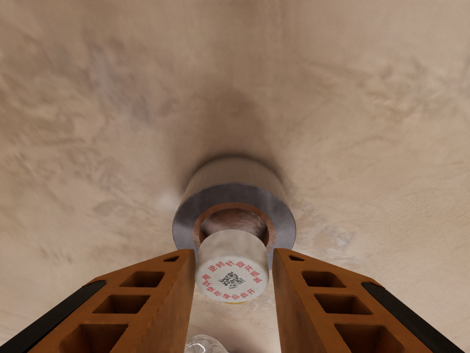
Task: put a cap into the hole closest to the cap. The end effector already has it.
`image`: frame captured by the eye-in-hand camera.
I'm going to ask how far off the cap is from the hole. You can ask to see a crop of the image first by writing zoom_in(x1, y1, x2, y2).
zoom_in(180, 170, 320, 310)
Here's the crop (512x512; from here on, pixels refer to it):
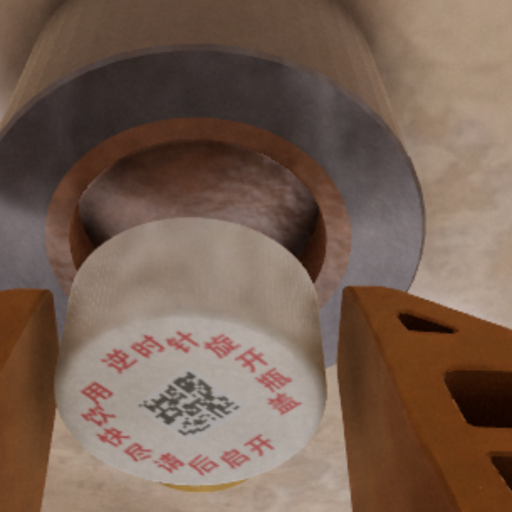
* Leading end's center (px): (193, 311)
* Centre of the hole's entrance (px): (197, 246)
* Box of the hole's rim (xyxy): [69, 139, 326, 338]
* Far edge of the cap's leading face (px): (191, 393)
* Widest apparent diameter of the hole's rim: 257 px
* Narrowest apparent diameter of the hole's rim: 198 px
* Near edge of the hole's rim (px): (201, 139)
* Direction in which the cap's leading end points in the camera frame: [0.03, -0.47, 0.88]
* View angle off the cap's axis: 48 degrees
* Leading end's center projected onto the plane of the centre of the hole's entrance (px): (195, 255)
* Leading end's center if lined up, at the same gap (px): (196, 302)
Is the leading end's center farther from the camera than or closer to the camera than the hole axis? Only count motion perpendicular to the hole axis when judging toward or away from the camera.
Farther
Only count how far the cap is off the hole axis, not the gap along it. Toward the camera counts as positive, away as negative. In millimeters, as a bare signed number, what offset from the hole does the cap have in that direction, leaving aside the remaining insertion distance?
-2
